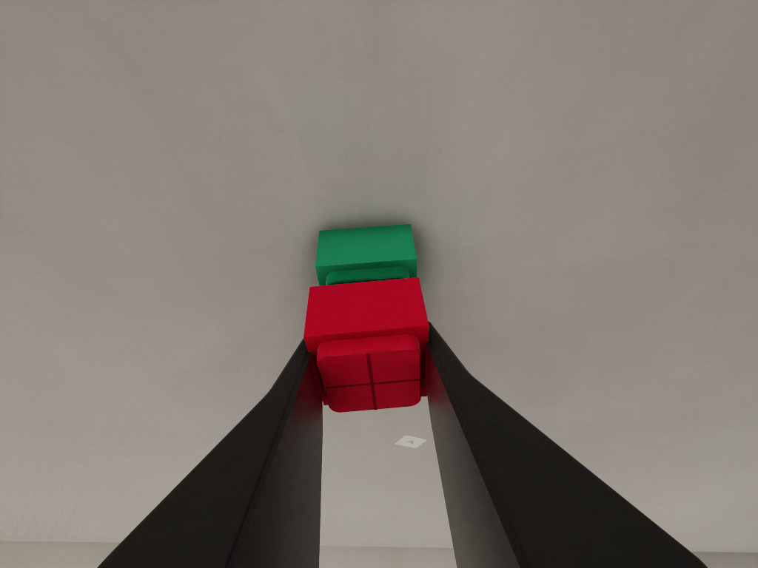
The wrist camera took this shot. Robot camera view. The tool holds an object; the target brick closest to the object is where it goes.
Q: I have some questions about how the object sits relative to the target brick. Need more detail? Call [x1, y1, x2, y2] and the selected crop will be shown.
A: [280, 210, 460, 390]
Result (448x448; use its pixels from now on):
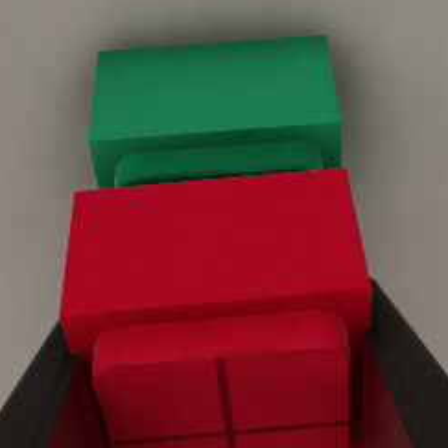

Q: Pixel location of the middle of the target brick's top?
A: [225, 246]

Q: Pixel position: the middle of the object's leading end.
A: [221, 273]

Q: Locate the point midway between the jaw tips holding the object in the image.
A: [232, 334]

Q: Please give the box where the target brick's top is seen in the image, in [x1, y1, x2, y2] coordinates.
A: [108, 164, 326, 317]

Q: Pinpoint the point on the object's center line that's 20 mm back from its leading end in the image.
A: [228, 402]

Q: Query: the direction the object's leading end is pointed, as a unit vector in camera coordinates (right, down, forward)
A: [-0.06, -0.65, 0.76]

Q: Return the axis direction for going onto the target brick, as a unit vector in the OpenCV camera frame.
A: [-0.05, -0.68, 0.73]

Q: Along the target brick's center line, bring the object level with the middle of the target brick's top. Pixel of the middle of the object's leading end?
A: [220, 241]

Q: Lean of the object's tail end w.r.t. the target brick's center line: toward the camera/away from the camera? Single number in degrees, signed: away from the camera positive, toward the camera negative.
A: -3

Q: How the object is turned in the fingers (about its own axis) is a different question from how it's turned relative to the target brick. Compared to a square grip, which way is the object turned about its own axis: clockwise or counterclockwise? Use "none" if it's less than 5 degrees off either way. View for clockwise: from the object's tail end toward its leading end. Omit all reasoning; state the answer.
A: none

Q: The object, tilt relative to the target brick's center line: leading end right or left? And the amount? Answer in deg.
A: Left, 1 degree

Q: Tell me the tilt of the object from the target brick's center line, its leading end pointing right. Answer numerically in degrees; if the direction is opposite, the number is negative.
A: -1

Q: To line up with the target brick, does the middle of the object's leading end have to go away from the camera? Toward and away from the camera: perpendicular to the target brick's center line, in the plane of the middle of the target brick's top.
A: Yes

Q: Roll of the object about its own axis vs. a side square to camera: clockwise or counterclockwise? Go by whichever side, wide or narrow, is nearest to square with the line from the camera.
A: Counterclockwise

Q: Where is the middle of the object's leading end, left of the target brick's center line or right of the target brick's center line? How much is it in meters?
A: Left, 0.0006 m
